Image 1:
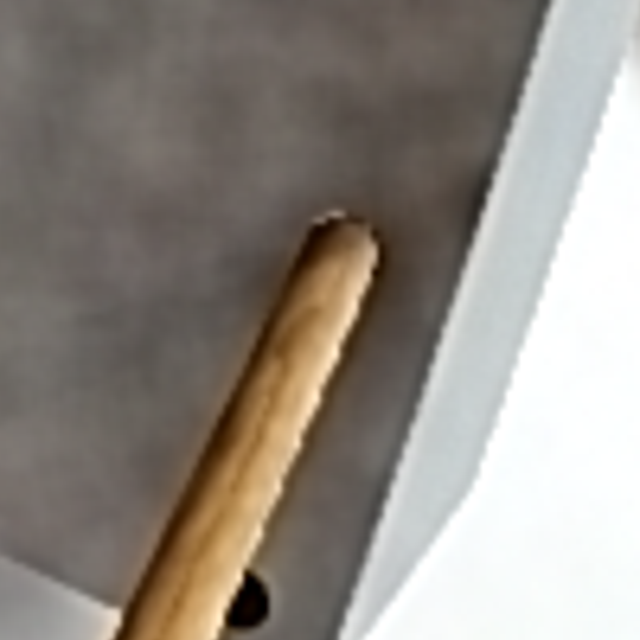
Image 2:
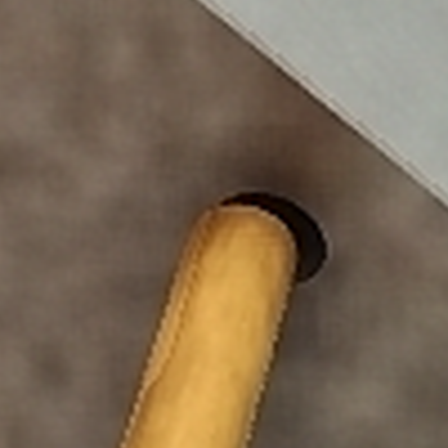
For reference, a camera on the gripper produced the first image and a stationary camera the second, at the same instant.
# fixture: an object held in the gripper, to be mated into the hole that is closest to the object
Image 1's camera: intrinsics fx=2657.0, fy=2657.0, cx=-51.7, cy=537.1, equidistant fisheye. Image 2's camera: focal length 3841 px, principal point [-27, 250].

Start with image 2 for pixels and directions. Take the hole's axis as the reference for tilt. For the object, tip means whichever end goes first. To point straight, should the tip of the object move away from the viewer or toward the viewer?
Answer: toward

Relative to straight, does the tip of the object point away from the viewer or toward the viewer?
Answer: away

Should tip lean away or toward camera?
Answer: toward

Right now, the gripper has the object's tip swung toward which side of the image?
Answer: Left

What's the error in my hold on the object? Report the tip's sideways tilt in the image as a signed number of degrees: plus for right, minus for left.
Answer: -5°

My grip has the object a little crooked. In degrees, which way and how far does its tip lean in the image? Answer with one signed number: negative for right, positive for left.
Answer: 5°

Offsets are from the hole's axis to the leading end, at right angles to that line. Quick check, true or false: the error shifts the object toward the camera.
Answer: True

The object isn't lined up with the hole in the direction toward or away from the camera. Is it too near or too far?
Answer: Too near

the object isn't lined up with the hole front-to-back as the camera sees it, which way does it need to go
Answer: back, away from the camera

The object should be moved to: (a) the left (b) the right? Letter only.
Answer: b

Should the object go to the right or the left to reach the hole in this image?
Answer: The right
